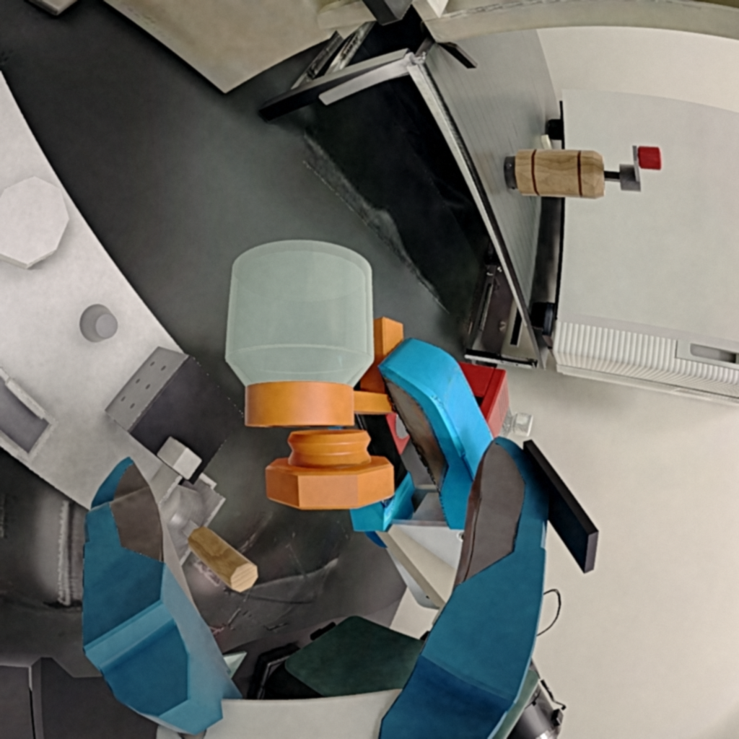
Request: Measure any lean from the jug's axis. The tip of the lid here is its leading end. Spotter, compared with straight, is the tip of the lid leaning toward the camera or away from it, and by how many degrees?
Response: Toward the camera, 4°
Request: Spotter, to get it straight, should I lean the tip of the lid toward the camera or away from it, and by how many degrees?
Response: Away from the camera, 4°
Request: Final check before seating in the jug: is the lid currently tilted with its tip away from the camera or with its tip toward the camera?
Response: It is tilted with its tip 4° toward the camera.
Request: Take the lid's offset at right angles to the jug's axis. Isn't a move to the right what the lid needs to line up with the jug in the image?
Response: No
